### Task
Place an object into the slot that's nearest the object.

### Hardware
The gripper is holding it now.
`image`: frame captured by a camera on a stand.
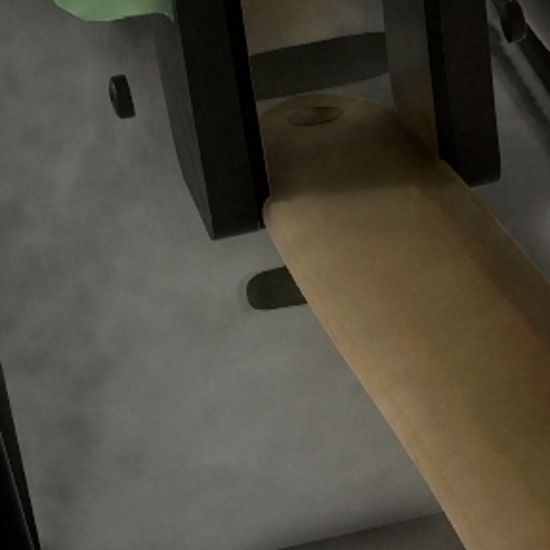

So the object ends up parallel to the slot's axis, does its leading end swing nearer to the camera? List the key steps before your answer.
Leading end at [303, 118]
50 mm back along its center line: [404, 251]
If it were straight, that would be at [414, 409]
The difference has a component of 126.9 px nearer to the camera
At about 7.33 px/mm, that's 126.9 / 7.33 = 17.3 mm
Its rear end leans asin(17.3 / 50) = 20° that way, so its leading end points further from the camera
=> Yes
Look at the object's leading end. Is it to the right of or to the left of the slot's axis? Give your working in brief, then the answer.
Leading end at [303, 118], slot at [310, 67]
Gap along the axis ≈ 6.9 mm
Pushed straight in, it lands at [290, 84]
Its miss has a component of 24.6 px to the left
Scale that way ≈ 8.55 px/mm
Offset = 24.6 / 8.55 = 2.9 mm
=> Left
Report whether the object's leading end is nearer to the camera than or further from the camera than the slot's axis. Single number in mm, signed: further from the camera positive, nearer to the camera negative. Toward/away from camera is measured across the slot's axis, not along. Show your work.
Leading end at [303, 118], slot at [310, 67]
Gap along the axis ≈ 6.9 mm
Pushed straight in, it lands at [290, 84]
Its miss has a component of 8.3 px further from the camera
Scale that way ≈ 6.8 px/mm
Offset = 8.3 / 6.8 = 1.2 mm
=> 1.2
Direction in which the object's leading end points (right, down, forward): [-0.24, -0.29, 0.93]
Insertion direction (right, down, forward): [-0.26, -0.61, 0.75]
